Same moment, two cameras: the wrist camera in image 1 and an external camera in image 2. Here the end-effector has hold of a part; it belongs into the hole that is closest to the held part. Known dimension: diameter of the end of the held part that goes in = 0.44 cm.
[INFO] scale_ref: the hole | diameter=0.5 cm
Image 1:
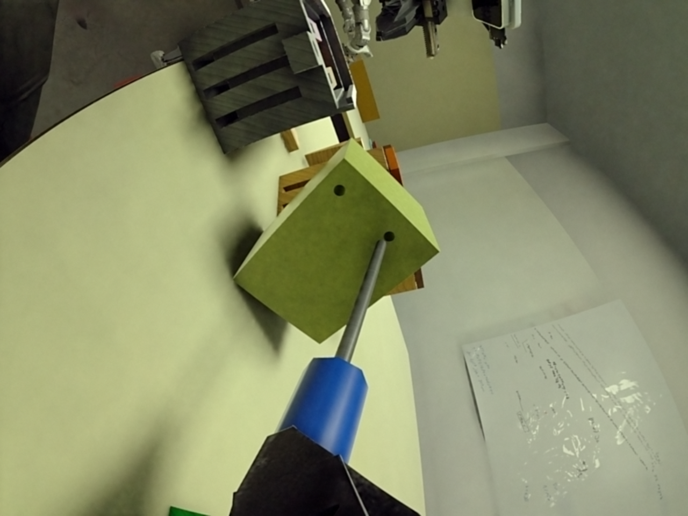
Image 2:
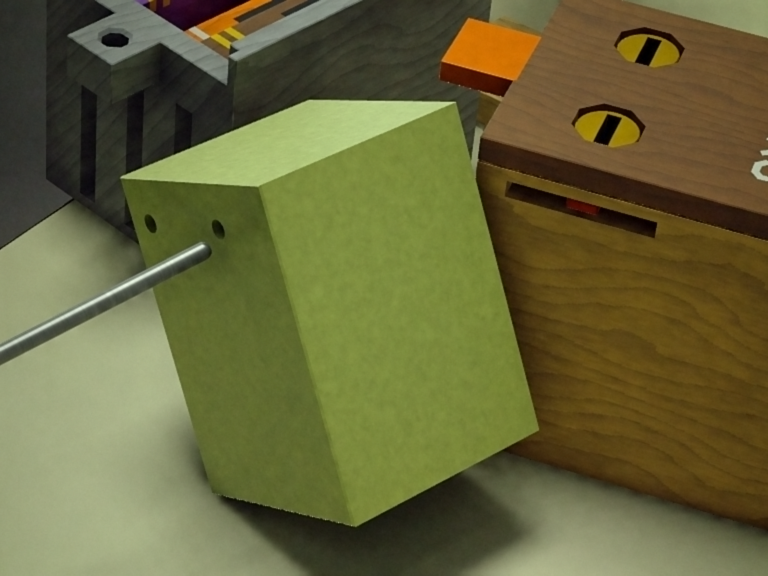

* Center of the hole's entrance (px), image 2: [218, 229]
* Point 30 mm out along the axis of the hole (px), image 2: [113, 274]
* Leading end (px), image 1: [381, 242]
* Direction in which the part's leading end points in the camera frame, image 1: [0.24, -0.46, 0.86]
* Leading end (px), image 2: [210, 247]

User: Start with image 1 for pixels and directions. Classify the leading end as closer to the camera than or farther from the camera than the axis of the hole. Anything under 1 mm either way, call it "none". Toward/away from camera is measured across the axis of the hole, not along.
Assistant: Farther

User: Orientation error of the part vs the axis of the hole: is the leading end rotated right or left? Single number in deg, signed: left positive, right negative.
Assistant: -9

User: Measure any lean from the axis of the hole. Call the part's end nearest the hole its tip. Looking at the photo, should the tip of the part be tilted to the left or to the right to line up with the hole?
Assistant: To the left.

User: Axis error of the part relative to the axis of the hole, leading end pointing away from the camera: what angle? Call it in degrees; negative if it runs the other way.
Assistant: 3
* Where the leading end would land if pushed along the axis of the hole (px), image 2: [219, 243]
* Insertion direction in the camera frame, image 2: [0.76, -0.36, 0.54]
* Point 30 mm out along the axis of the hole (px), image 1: [393, 272]
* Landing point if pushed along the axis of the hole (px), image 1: [381, 239]
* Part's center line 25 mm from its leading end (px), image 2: [119, 293]
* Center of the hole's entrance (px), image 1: [389, 236]
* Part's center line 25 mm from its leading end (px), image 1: [372, 270]

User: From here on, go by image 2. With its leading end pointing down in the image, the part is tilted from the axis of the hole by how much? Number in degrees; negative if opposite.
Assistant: -3

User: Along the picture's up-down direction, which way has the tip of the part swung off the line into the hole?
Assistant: Upward

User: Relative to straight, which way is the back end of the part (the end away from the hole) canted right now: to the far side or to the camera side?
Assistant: Far side

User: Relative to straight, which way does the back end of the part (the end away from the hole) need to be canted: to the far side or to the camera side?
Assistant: Camera side
